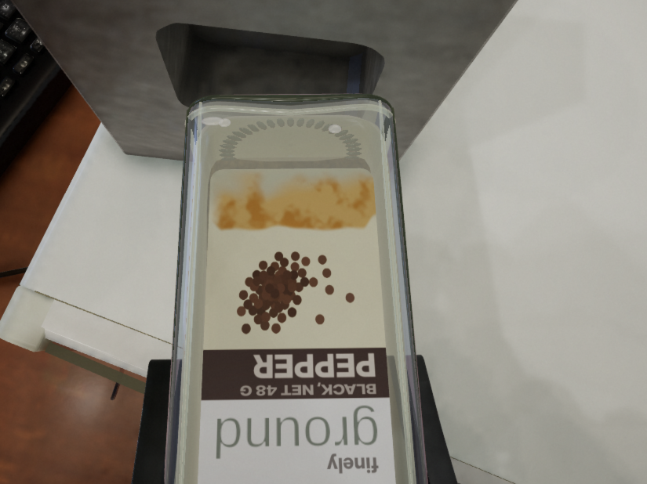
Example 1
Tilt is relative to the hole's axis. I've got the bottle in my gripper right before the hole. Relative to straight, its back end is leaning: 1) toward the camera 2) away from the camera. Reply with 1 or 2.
1
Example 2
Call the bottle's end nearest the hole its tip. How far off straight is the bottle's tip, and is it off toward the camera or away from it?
10.1°, away from the camera
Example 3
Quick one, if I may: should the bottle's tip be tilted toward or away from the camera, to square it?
Toward
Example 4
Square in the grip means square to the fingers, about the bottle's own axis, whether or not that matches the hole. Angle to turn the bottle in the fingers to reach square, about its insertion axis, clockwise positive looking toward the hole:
+1.5°
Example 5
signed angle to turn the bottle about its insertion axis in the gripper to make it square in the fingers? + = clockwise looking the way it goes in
+1.5°
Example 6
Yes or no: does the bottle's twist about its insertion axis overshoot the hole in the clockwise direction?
No
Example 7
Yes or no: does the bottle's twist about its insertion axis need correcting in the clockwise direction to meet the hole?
Yes
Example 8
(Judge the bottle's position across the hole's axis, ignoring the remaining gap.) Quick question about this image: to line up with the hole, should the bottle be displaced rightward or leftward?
It should be displaced leftward.
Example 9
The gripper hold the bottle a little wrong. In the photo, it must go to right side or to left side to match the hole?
Left side
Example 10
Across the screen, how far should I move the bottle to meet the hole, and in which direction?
6 mm to the left
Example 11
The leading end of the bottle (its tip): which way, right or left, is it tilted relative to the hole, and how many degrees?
Left, 6.0°
